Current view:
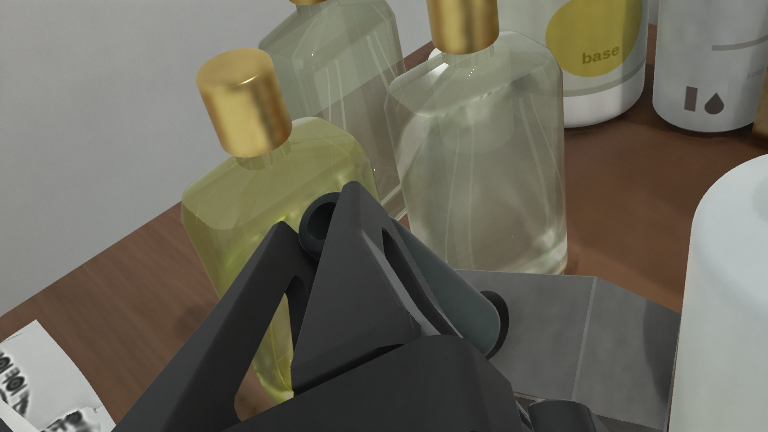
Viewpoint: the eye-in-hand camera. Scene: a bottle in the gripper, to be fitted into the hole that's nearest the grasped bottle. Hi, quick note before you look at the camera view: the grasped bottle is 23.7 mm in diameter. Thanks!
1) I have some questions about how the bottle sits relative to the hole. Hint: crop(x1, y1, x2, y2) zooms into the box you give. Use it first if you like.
crop(410, 252, 590, 432)
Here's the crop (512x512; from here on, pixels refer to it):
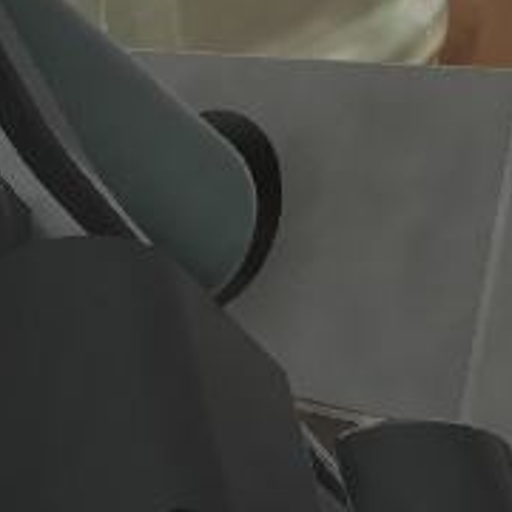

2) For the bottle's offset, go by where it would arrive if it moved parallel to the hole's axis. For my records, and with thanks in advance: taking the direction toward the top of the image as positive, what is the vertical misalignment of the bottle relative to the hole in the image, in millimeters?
-2.8 mm

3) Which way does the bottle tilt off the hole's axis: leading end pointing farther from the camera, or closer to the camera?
farther

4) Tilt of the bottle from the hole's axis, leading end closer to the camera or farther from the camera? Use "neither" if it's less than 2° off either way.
farther

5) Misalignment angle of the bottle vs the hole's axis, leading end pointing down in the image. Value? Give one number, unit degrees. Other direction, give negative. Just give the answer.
11

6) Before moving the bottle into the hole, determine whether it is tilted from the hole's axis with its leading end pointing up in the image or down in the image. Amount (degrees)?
11° down

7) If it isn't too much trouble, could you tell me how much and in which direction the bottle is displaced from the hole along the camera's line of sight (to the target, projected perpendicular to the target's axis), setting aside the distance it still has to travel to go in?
8.6 mm toward the camera

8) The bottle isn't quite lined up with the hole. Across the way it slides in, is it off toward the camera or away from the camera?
toward
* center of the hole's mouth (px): [202, 211]
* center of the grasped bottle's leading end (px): [166, 225]
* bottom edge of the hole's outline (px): [170, 313]
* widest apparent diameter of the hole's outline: 209 px
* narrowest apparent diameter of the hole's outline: 149 px
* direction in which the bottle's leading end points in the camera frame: [0.52, 0.45, 0.73]
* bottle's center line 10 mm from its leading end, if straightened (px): [104, 205]
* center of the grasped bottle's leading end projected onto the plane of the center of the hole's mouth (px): [244, 250]
